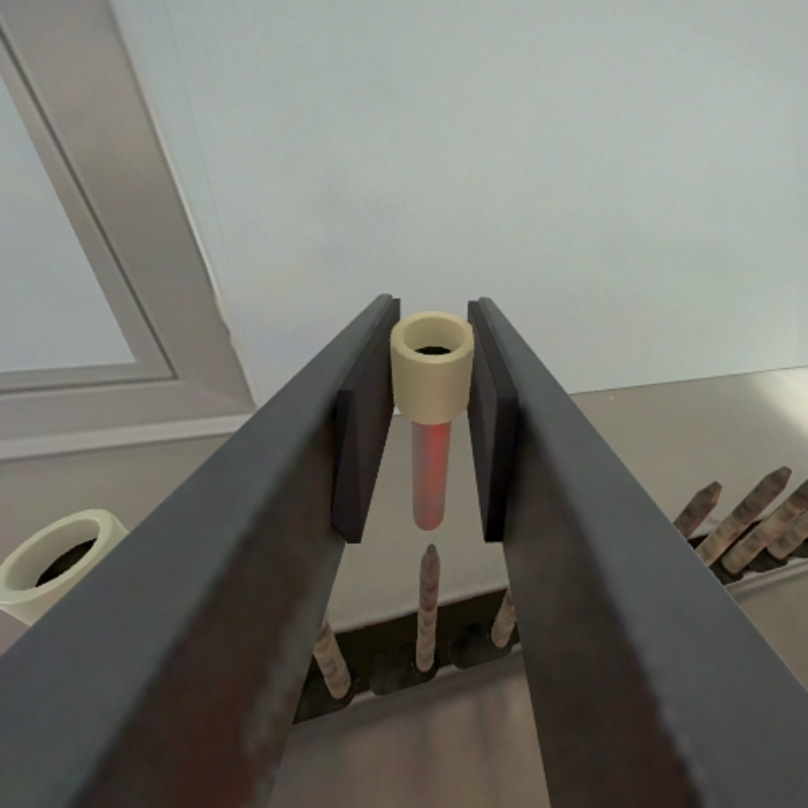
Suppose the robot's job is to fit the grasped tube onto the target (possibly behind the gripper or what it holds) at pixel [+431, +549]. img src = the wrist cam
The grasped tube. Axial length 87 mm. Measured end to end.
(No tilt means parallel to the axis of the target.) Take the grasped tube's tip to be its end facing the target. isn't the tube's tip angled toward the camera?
no

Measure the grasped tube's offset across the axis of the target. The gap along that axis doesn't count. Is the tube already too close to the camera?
No

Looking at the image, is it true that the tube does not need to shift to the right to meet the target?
No

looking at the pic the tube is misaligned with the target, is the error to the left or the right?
to the left

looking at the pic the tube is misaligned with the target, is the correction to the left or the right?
to the right
